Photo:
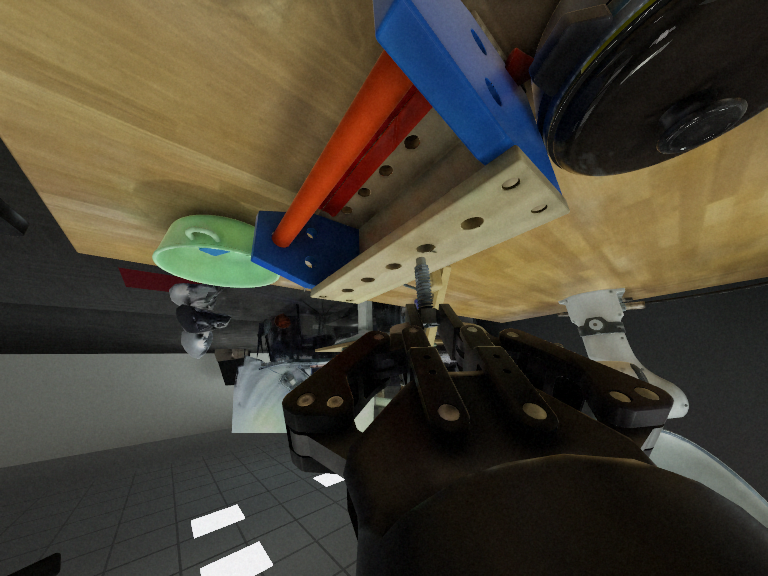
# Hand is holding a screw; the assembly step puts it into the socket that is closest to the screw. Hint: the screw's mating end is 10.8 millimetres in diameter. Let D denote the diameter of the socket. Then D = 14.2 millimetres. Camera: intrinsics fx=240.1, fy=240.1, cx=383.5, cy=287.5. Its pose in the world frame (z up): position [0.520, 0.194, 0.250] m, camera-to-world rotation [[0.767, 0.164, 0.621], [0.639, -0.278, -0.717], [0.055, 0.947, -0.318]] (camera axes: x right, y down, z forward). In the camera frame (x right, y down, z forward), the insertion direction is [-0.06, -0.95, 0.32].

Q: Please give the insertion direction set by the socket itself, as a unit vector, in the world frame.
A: [0.00, 0.00, -1.00]
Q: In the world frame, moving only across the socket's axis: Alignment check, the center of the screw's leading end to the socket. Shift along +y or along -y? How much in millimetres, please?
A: 2 mm +y
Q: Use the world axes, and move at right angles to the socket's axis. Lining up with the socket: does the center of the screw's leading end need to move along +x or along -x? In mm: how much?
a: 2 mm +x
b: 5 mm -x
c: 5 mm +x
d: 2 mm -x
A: c
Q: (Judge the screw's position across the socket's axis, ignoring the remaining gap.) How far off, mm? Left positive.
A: 5 mm
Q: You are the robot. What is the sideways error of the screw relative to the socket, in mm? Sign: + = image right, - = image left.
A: -5 mm
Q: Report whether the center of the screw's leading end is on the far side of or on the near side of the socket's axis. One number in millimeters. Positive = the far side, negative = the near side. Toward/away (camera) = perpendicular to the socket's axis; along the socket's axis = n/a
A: -2
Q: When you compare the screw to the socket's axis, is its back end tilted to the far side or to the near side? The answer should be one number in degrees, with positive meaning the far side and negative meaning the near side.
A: -1
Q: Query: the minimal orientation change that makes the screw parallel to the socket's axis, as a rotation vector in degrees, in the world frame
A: [0, 1, 0]
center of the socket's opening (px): (425,248)
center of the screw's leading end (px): (420,258)
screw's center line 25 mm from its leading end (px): (423,289)
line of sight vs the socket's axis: 63°
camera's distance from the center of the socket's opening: 19.2 cm
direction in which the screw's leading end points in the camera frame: [-0.04, -0.94, 0.33]
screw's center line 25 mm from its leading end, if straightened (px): (424,289)
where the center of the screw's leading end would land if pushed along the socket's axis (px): (419,248)
